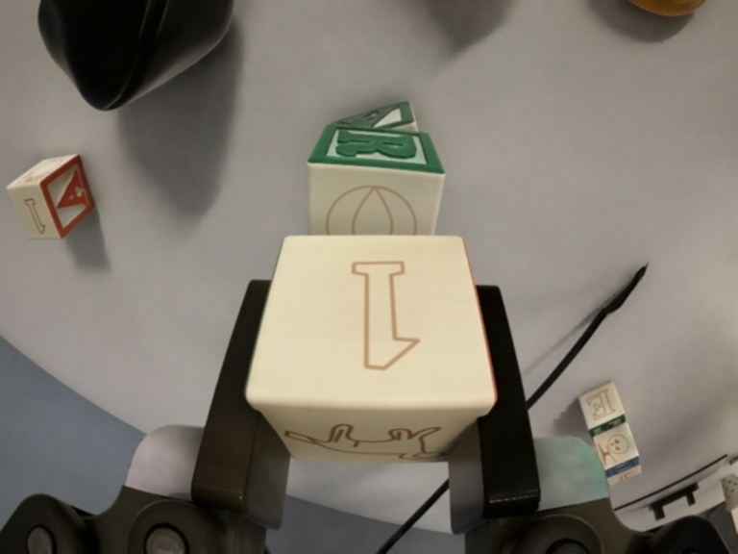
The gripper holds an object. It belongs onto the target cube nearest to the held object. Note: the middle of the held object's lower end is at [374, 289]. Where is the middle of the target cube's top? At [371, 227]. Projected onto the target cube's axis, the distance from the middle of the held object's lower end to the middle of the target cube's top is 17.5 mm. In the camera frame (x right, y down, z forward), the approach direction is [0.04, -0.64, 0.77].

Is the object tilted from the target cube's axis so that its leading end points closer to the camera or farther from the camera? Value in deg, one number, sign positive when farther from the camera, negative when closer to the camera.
-8
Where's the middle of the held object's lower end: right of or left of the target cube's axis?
right
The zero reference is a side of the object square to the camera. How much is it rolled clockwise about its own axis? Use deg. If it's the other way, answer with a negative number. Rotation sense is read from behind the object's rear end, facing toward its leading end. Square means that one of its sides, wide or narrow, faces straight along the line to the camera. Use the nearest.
-2
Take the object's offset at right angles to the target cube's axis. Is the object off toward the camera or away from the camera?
away from the camera
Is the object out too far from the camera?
Yes
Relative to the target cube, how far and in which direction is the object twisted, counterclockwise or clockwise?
It's twisted 5° counterclockwise.
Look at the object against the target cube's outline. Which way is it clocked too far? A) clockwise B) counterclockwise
B
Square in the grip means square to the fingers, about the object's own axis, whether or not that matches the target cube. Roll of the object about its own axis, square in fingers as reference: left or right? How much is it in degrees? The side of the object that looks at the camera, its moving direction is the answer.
left, 1 degree
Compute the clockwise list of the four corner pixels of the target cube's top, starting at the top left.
[305, 160], [447, 172], [424, 284], [308, 275]
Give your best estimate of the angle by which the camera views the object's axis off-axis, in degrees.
49 degrees
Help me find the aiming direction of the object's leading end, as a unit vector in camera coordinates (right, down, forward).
[0.03, -0.74, 0.68]
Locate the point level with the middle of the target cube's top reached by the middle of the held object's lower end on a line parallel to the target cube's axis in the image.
[376, 239]
